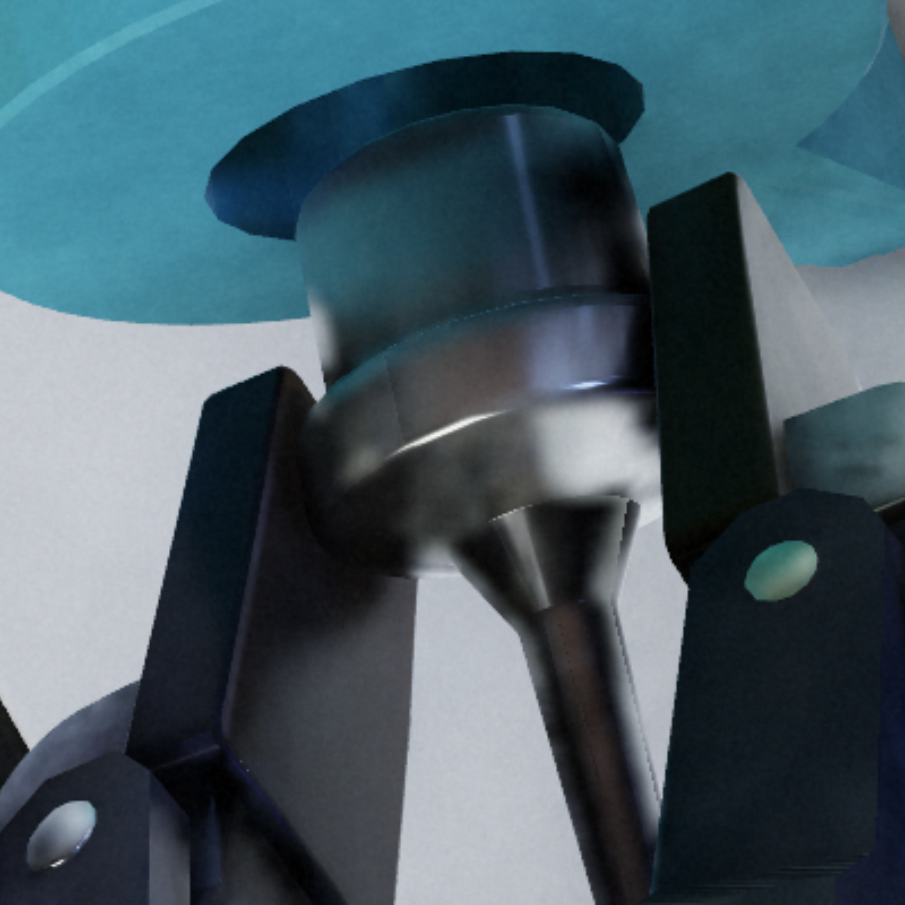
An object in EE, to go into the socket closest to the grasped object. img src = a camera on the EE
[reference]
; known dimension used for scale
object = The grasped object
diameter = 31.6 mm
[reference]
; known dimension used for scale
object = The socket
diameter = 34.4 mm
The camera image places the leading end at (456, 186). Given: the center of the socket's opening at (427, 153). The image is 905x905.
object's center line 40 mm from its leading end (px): (594, 725)
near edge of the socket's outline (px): (406, 66)
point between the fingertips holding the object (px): (534, 388)
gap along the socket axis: 2.3 mm
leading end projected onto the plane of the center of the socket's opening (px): (450, 159)
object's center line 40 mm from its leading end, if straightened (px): (590, 740)

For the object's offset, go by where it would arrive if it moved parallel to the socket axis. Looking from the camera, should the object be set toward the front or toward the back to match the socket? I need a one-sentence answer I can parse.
It should be set toward the front.

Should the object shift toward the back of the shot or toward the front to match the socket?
Toward the front

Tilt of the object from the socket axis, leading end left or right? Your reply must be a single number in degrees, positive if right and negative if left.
-1

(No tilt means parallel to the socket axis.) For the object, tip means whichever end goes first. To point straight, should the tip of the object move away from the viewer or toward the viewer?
toward
